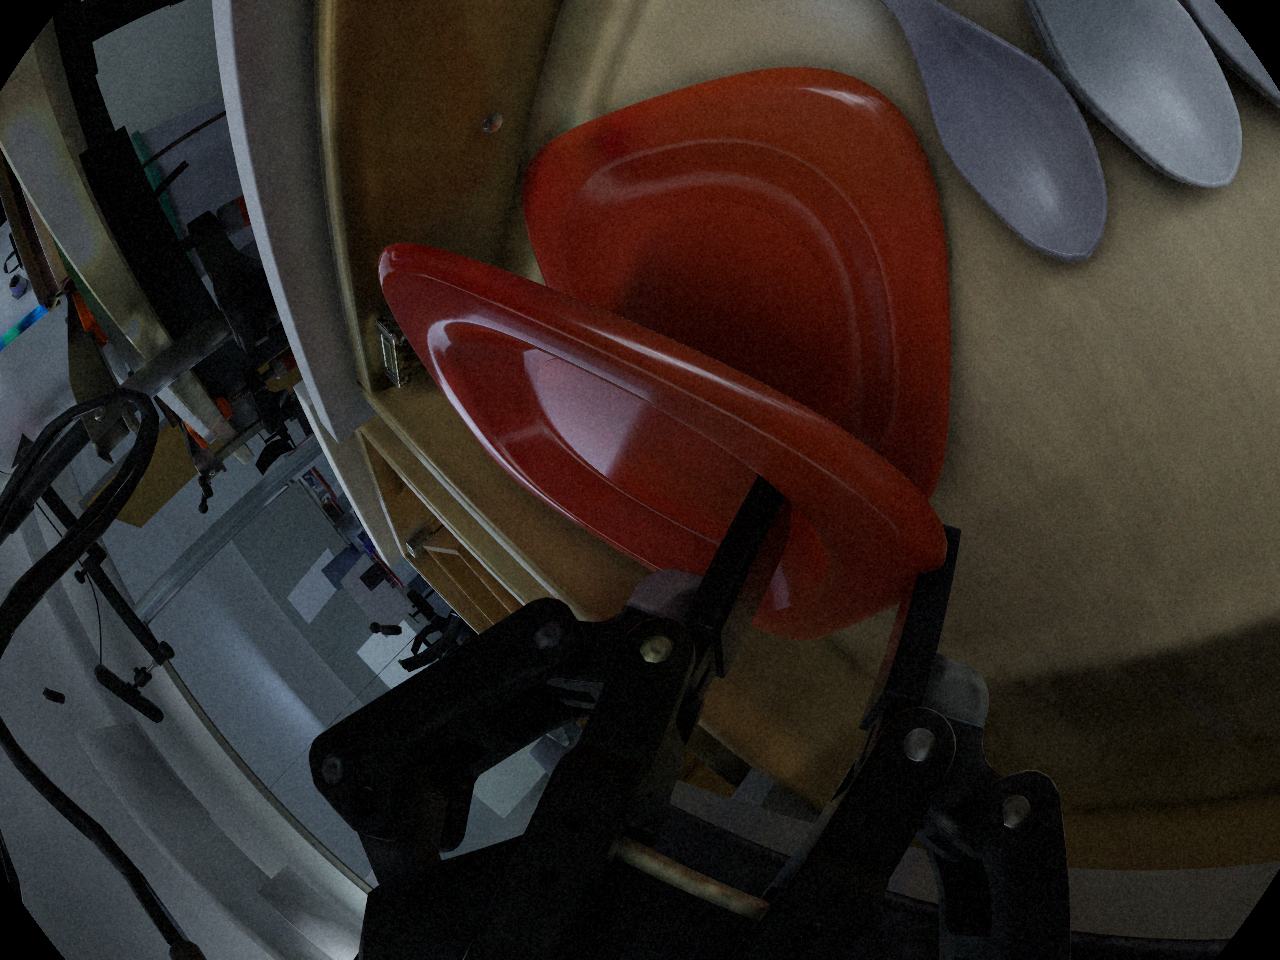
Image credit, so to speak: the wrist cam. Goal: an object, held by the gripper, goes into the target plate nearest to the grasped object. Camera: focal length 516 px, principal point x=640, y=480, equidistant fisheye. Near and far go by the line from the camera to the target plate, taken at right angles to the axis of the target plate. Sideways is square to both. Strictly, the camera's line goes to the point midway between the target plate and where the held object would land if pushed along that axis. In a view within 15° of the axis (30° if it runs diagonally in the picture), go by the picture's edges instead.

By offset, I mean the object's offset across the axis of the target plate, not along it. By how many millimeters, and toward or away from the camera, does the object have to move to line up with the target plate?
7 mm toward the camera.

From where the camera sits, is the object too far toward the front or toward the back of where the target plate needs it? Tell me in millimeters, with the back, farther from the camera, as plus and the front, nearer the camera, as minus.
+7 mm

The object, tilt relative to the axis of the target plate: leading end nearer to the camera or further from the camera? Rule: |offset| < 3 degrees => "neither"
nearer

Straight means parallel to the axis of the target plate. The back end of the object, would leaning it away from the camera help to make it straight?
No

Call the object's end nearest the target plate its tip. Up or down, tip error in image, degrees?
Up 10°
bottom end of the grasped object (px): x=649, y=456
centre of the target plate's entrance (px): x=708, y=331
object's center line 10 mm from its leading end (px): x=630, y=483
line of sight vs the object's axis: 70 degrees
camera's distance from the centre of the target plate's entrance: 17.6 cm
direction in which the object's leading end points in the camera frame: [0.54, -0.79, 0.31]
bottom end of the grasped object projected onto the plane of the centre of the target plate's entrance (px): x=730, y=375
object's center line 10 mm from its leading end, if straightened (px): x=628, y=478
